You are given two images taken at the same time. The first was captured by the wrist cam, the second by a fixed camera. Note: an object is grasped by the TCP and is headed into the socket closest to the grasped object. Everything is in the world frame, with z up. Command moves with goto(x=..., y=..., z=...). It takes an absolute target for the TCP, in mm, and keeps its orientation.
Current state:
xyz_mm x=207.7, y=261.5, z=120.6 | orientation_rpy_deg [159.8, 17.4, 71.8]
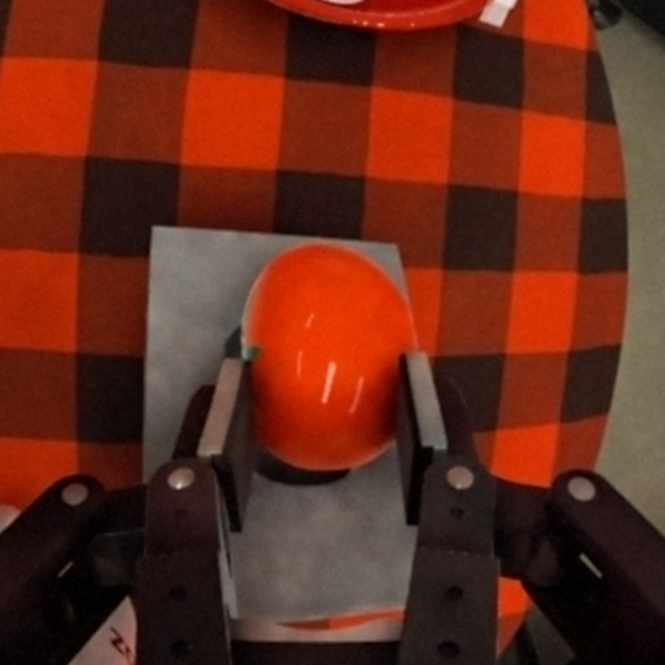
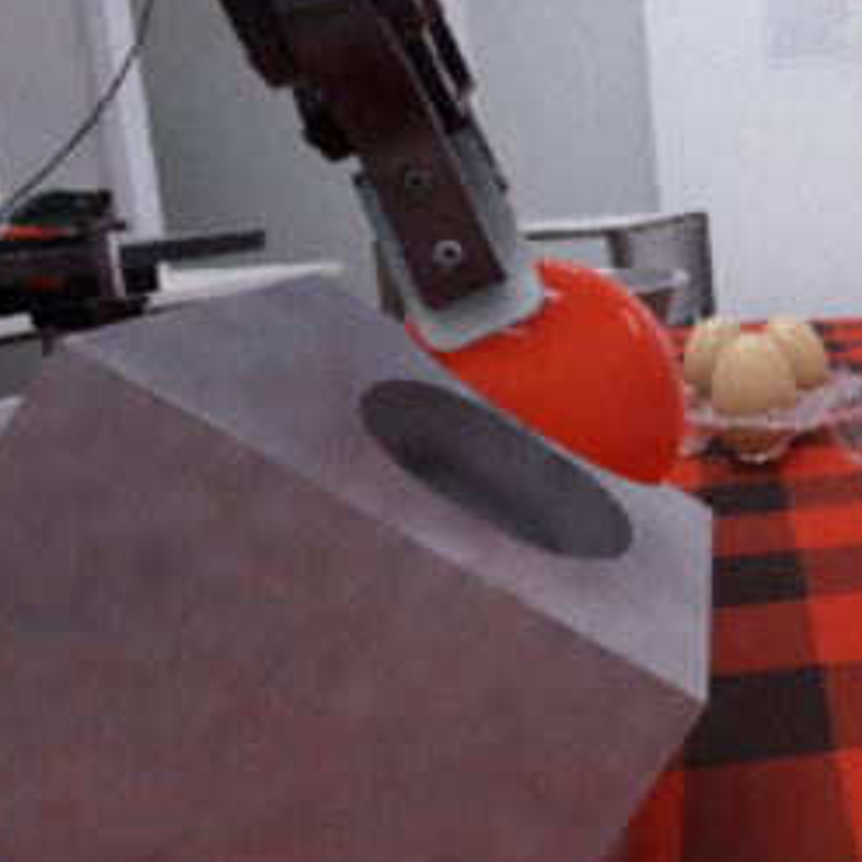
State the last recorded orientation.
[159.8, 17.4, 71.8]
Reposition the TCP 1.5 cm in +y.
goto(x=207.7, y=276.5, z=120.6)
